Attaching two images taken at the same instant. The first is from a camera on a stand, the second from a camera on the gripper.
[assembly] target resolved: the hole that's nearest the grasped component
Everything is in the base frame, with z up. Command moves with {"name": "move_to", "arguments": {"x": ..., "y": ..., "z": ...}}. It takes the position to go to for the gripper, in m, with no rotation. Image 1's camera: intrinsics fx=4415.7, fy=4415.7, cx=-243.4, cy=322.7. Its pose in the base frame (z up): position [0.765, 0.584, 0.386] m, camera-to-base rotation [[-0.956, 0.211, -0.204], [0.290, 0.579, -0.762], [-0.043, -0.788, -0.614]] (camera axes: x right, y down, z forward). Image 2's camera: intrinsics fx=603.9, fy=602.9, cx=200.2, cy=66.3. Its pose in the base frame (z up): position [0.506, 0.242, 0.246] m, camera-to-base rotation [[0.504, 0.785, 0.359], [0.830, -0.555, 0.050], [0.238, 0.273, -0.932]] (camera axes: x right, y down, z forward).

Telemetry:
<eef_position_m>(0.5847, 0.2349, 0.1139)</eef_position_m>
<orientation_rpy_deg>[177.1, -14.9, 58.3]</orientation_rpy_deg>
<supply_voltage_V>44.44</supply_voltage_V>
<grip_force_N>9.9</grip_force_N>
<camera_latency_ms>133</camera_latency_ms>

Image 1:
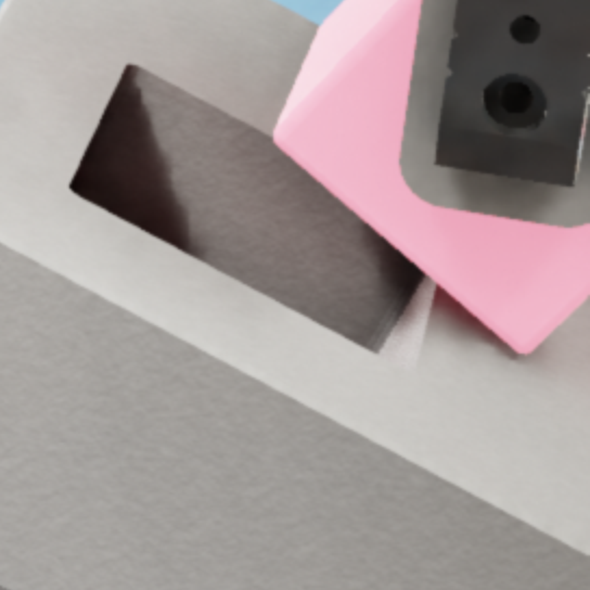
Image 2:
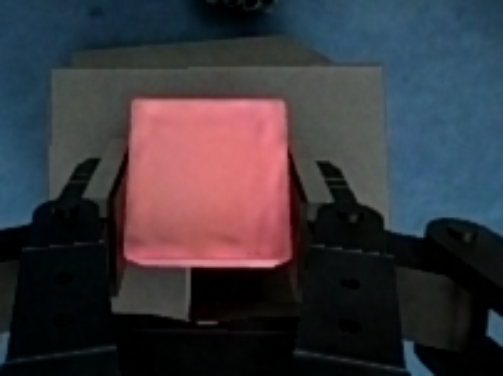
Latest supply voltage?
44.44 V

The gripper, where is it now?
(0.5847, 0.2349, 0.1139)

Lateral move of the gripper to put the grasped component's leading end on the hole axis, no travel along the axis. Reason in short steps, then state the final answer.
Now at (0.5847, 0.2349, 0.1139)
Move by (0.0170, 0.0038, 0.0090)
x: 0.5847 + 0.0170 = 0.6017
y: 0.2349 + 0.0038 = 0.2387
z: 0.1139 + 0.0090 = 0.1229
=> {"name": "move_to", "arguments": {"x": 0.6017, "y": 0.2387, "z": 0.1229}}
